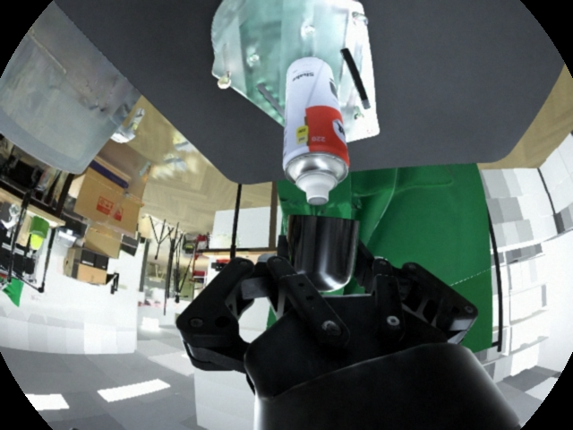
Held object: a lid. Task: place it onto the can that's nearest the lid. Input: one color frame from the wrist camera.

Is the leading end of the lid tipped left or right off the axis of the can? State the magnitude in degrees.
Right, 7 deg
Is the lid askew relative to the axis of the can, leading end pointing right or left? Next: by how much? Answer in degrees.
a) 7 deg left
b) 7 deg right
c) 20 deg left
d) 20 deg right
b
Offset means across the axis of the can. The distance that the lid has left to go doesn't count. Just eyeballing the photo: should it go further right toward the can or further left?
It should go further left.
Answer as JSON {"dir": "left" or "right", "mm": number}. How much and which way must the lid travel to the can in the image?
{"dir": "left", "mm": 4}
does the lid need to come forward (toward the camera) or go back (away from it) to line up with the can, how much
forward, 7 mm
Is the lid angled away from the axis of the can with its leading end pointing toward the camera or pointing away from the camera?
Toward
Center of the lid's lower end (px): [324, 218]
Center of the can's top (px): [317, 201]
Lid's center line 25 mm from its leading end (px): [321, 252]
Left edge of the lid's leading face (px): [288, 215]
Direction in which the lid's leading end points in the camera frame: [0.10, -0.99, 0.05]
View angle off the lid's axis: 87 deg
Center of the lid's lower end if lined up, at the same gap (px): [318, 215]
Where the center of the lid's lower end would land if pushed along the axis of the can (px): [323, 205]
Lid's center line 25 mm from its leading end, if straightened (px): [325, 251]
